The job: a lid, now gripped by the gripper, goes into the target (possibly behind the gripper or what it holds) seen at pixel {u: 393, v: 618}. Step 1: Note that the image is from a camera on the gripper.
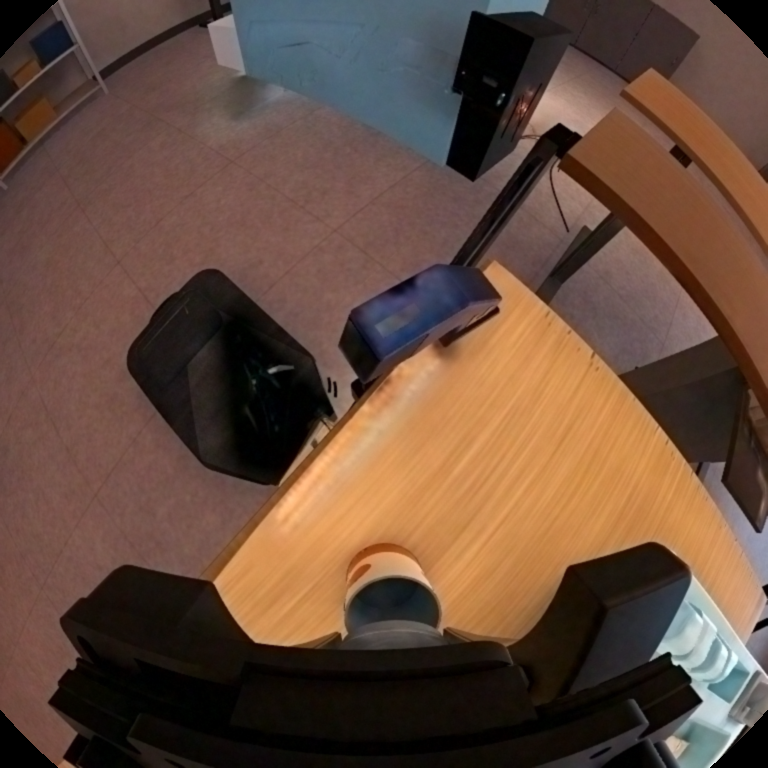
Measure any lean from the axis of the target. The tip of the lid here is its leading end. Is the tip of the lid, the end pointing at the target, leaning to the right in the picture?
Yes

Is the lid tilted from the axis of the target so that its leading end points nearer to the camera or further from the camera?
Nearer

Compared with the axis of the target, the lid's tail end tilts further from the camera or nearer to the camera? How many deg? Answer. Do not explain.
Further, 26.2°

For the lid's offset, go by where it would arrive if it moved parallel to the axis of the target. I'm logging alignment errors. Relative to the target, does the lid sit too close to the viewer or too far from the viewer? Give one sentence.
It sits too far from the viewer.

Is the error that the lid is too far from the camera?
Yes

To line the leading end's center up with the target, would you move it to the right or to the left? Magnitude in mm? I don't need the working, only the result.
Right, 3 mm

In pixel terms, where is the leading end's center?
x=392, y=647

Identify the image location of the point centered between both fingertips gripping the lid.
x=389, y=638

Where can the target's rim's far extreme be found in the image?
x=400, y=653

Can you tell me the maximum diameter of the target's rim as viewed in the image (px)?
92 px

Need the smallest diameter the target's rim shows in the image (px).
76 px

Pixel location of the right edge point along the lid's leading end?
x=444, y=640

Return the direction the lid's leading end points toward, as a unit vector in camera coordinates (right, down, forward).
[-0.02, -0.26, 0.97]

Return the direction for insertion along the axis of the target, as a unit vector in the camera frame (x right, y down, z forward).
[-0.07, 0.20, 0.98]

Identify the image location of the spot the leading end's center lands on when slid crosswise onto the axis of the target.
x=398, y=638

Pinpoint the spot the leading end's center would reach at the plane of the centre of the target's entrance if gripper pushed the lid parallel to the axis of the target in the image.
x=388, y=626

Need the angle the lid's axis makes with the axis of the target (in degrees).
27.0°
